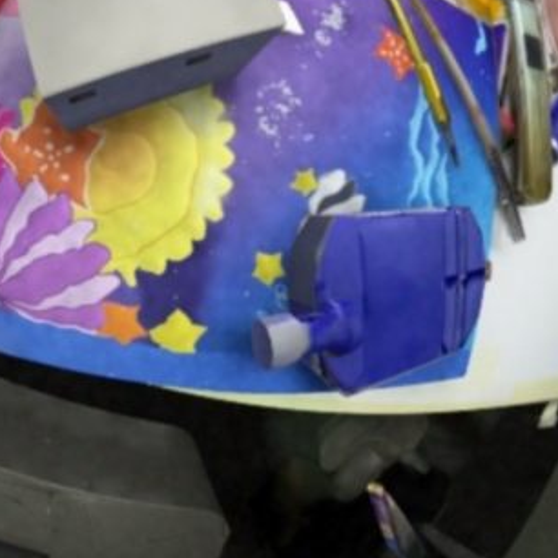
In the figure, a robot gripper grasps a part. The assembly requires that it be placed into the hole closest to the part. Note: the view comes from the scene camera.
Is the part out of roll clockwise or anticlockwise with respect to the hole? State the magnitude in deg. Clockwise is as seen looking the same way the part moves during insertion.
Can't tell exactly from this view: probably between 52° clockwise and 2° clockwise. I'd look again from closer, or from another side.
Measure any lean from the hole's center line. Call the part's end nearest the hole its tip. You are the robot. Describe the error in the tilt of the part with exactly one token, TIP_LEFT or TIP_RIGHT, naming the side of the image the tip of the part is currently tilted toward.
TIP_LEFT
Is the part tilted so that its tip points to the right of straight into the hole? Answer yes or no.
no
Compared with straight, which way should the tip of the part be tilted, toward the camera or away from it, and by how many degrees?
Away from the camera, 15°
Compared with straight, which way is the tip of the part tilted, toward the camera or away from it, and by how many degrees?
Toward the camera, 15°
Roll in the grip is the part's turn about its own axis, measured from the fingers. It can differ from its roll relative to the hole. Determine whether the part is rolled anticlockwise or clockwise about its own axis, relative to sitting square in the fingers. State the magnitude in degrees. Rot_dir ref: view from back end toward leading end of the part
Hard to tell from this view: probably between 53° clockwise and 3° clockwise. A closer look or another angle would help.
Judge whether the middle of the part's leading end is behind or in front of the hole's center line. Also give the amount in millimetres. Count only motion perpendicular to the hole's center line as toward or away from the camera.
In front, 7 mm
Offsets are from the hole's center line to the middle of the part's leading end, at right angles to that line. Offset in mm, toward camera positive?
7 mm
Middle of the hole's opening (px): (198, 59)
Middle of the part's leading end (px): (375, 486)
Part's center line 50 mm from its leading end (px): (398, 529)
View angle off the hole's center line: 75°
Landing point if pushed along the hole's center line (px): (203, 47)
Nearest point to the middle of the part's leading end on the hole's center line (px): (362, 472)
